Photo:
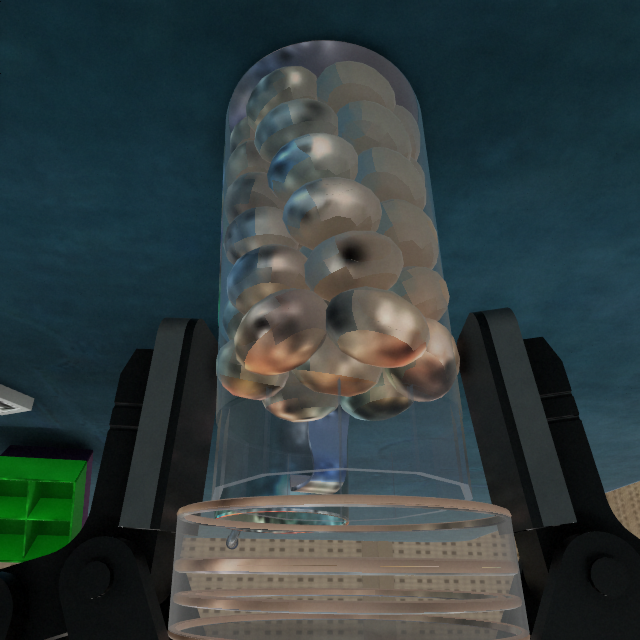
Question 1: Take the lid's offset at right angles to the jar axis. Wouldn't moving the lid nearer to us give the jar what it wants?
No
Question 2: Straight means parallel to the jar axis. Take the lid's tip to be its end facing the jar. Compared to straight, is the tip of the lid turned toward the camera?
Yes
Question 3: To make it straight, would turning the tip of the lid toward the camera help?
No
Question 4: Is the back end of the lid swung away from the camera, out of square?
Yes
